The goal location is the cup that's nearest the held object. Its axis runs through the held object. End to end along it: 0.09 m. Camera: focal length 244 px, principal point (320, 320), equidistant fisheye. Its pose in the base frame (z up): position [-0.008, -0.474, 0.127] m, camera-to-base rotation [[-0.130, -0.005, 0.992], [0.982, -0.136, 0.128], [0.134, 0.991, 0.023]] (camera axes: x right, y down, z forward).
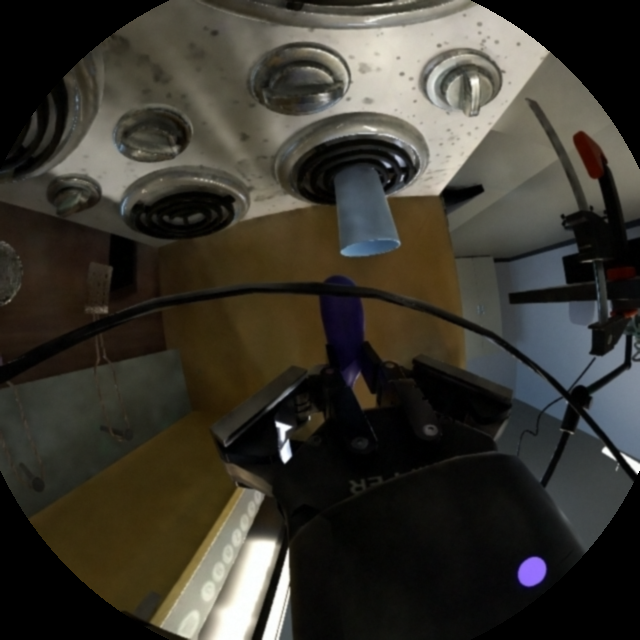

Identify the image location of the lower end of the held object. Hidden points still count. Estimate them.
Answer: (335, 276)

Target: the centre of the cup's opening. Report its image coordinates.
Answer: (370, 248)

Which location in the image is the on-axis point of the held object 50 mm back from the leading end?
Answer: (345, 340)

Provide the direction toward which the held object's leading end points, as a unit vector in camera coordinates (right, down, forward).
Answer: [-0.13, -0.97, 0.22]

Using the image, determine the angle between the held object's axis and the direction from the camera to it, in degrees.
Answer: 67°

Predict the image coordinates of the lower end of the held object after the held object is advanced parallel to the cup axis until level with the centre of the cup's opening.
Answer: (332, 252)

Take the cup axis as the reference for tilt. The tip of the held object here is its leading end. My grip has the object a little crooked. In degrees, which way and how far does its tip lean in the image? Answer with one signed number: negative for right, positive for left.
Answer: 2°

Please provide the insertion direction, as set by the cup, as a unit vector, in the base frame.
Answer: [0.00, 0.00, -1.00]

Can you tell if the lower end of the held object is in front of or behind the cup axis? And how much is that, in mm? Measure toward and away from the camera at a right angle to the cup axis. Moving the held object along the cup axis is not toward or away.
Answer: Can't tell exactly from this view: somewhere between 15.0 mm in front and 1.0 mm in front. A closer look or another angle would help.

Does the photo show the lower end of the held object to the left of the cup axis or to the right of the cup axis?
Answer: left

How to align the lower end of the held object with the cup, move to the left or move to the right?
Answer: right

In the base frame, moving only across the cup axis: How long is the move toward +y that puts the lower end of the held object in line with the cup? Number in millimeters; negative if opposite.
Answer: 30.7

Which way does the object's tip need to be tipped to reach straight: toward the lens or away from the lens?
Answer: Toward the lens, by 14°.

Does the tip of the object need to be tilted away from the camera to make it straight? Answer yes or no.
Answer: no

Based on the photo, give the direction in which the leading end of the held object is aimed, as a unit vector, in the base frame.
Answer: [0.24, 0.03, -0.97]
